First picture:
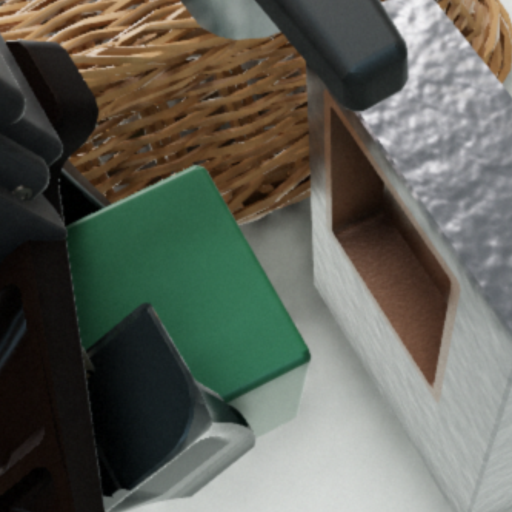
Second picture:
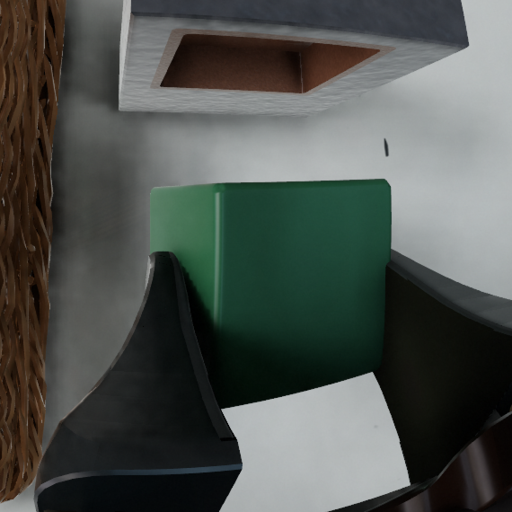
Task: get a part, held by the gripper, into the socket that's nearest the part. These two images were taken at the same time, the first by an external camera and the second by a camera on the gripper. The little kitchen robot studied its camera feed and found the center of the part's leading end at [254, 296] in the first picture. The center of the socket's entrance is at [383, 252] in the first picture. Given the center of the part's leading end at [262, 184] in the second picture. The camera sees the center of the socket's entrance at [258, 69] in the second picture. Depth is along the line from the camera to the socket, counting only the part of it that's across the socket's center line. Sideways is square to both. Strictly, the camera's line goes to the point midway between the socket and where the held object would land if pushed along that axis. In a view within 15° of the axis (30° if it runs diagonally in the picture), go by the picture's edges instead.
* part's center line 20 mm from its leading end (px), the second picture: [262, 258]
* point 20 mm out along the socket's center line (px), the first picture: [307, 288]

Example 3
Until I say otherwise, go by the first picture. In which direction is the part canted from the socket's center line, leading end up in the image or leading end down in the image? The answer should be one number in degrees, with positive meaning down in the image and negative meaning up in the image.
-1.5
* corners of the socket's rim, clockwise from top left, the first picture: [330, 104], [451, 281], [433, 390], [331, 231]

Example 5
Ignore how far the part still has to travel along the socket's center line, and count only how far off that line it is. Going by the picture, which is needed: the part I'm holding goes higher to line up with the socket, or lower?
lower

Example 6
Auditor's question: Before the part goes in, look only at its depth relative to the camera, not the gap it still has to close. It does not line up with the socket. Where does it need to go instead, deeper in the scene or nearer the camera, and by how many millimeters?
Deeper in the scene, 4 mm
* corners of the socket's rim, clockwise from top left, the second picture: [184, 33], [382, 49], [303, 93], [159, 86]

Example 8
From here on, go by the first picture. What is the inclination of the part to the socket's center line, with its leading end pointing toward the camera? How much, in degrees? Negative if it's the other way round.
-0.7

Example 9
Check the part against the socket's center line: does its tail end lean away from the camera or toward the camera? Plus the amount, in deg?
0.7° toward
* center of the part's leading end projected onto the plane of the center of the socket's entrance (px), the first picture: [381, 237]
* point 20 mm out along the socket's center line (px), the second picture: [260, 139]

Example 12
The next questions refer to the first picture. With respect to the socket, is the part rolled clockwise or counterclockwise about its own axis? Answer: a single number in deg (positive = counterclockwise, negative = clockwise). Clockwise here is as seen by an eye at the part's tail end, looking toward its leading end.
-10.5

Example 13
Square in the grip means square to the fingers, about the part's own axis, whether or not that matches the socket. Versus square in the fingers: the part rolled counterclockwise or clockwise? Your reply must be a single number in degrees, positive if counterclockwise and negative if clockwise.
-9.3
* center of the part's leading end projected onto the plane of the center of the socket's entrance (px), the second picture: [259, 64]
